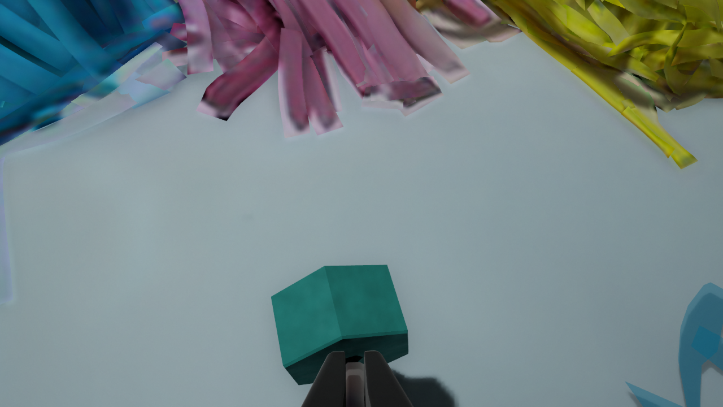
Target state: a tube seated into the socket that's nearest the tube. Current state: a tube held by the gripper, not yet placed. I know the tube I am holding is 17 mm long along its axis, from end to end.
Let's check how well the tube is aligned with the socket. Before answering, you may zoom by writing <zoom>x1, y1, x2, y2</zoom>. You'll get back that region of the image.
<zoom>280, 297, 390, 407</zoom>
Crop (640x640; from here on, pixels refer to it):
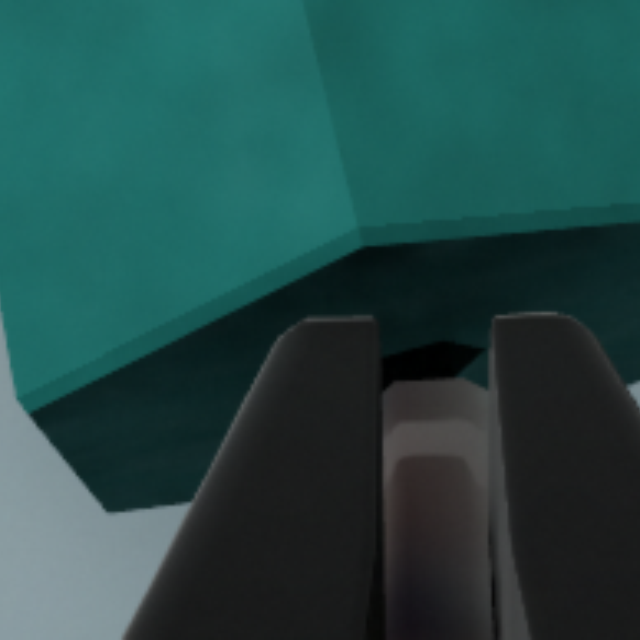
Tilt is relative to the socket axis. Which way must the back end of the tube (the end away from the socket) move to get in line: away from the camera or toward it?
Away from the camera
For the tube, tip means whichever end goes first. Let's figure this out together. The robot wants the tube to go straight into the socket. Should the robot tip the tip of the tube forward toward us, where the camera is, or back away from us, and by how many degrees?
Forward toward us, 6.3 degrees.
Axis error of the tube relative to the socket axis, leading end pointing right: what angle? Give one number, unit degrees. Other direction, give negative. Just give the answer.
13.2
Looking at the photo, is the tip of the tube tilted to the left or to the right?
To the right.
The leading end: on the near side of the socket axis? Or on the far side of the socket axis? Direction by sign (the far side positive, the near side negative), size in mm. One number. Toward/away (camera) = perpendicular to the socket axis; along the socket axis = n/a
-3.2
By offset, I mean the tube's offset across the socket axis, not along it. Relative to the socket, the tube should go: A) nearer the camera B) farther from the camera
B
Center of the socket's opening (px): (410, 370)
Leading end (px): (435, 402)
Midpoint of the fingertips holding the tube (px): (436, 453)
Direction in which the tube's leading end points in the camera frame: [-0.02, -0.78, 0.62]
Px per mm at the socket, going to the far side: 7.6
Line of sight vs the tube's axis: 68.6°
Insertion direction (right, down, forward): [-0.25, -0.81, 0.53]
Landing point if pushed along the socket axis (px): (420, 341)
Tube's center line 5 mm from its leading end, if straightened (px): (469, 538)
